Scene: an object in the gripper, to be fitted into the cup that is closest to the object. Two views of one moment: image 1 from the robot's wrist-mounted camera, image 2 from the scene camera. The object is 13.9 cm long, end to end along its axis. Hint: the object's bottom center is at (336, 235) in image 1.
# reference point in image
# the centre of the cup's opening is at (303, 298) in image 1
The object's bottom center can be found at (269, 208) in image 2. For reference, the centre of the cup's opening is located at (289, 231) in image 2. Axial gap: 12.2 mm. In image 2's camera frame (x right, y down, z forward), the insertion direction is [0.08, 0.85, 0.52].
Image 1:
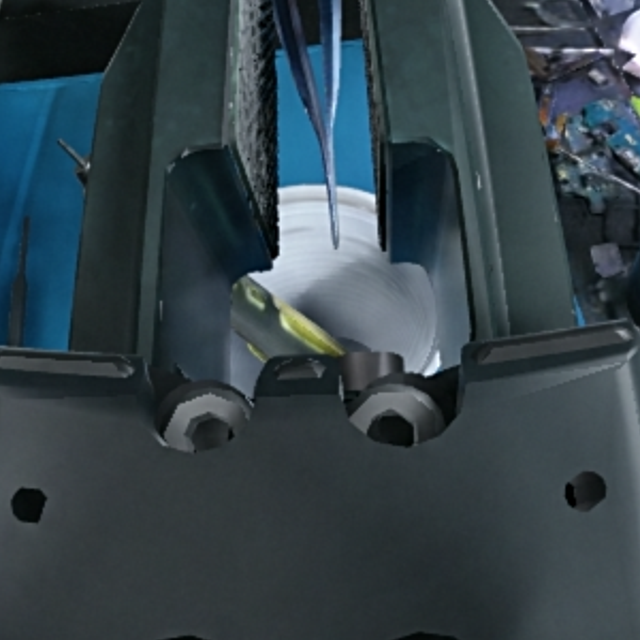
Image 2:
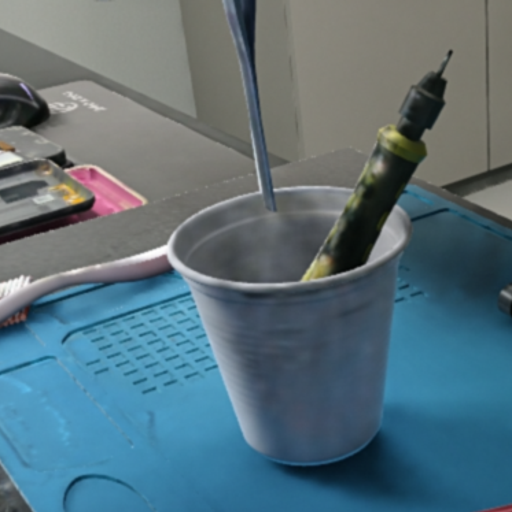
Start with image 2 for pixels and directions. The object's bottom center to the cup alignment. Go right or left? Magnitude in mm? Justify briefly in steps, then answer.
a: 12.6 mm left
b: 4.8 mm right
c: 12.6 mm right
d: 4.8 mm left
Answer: Bottom at (269, 208), cup at (289, 231)
Gap along the axis ≈ 12.2 mm
Pushed straight in, it lands at (274, 250)
Its miss has a component of 17.3 px left
Scale that way ≈ 3.58 px/mm
Offset = 17.3 / 3.58 = 4.8 mm
Answer: b
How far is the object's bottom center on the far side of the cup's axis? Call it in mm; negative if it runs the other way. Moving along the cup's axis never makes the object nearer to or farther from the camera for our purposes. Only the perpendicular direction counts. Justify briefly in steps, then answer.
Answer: Image 2: bottom at (269, 208), cup at (289, 231)
Image 1: bottom at (336, 235), cup at (303, 298)
Let g be the gap along the axis, d the offset away from image 2's camera, and s the offset to the right in image 2
s ≈ -4.8 mm
In image 2 it looks 6.7 mm out along the axis: 0.92 g + 0.39 d = 6.7
In image 1 it looks 13.0 mm out along the axis: 0.51 g - 0.75 d + 0.43 s = 13.0
Solving: g = 12.3 mm, d = -11.7 mm
Answer: -11.7
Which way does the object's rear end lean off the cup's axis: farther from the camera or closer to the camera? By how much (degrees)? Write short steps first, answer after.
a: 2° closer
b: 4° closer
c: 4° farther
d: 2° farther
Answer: If it were straight, the object would be seen about 68° from end-on
It's seen about 72° from end-on
Its rear end leans 72 - 68 = 4° farther from the camera, so its bottom points closer to the camera
Answer: c
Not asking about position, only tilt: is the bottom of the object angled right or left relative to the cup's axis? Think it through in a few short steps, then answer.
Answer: Bottom at (269, 208)
50 mm back along its center line: (240, 16)
If it were straight, that would be at (246, 18)
The difference has a component of 5.8 px left
At about 4.05 px/mm, that's 5.8 / 4.05 = 1.4 mm
Its rear end leans asin(1.4 / 50) = 2° that way, so its bottom points right
Answer: Right
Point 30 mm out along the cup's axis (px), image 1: (289, 225)
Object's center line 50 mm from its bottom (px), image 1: (320, 89)
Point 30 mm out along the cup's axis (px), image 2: (278, 128)
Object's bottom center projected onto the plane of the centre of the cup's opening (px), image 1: (340, 263)
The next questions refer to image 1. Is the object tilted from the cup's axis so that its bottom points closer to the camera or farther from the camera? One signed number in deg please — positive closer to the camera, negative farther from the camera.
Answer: -4
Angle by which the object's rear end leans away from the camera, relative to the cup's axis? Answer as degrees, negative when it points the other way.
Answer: -4
